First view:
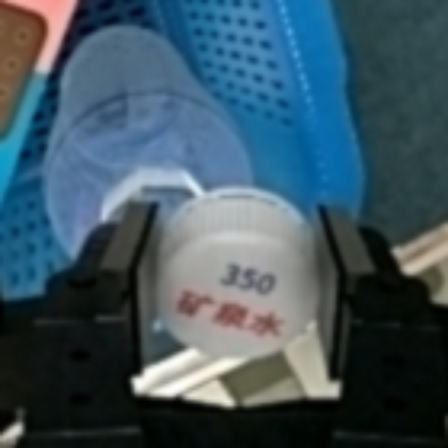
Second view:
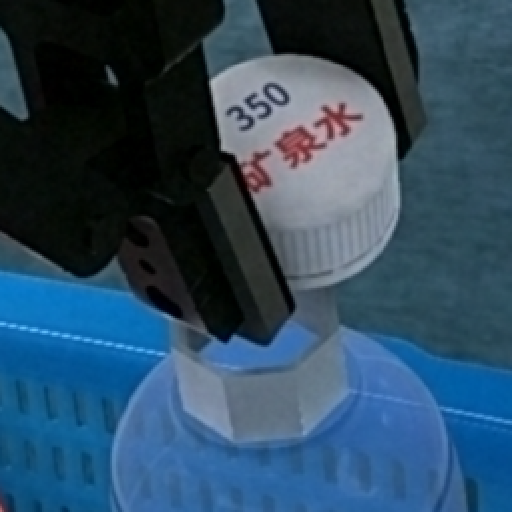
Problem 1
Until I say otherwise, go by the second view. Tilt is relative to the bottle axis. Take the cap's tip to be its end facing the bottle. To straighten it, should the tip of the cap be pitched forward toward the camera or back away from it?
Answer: The tip should be pitched forward toward the camera.

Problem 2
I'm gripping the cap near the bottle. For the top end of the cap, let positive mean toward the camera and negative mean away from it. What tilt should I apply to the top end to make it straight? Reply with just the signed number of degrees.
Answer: -16

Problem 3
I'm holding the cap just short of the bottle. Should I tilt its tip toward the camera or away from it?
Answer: Toward the camera.

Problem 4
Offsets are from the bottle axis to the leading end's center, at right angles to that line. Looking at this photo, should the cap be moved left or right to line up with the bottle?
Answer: It should be moved left.

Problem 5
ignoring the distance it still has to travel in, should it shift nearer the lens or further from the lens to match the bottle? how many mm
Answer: nearer the lens, 11.6 mm
